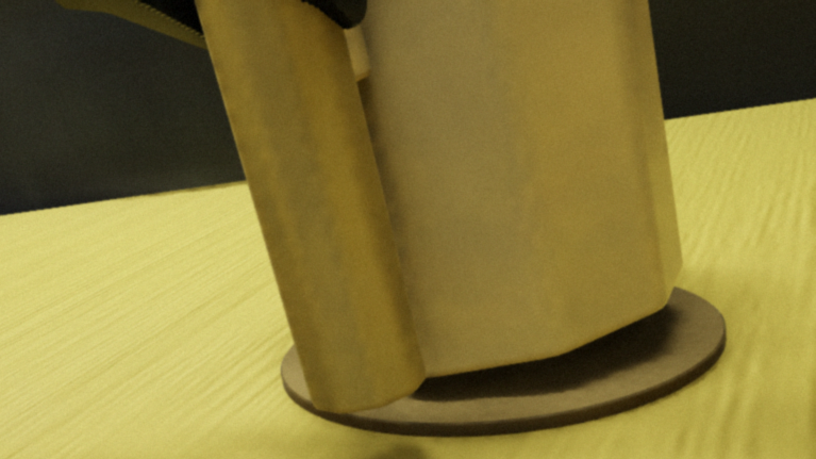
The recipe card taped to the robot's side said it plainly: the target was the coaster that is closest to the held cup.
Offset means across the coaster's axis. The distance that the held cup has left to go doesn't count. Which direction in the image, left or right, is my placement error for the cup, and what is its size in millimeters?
Right, 2.2 mm

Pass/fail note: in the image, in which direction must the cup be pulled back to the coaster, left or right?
Left

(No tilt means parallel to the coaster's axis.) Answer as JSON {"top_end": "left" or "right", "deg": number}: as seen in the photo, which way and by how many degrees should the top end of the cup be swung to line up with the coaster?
{"top_end": "right", "deg": 5}

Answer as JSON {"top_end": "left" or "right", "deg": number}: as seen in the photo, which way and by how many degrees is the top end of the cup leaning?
{"top_end": "left", "deg": 5}
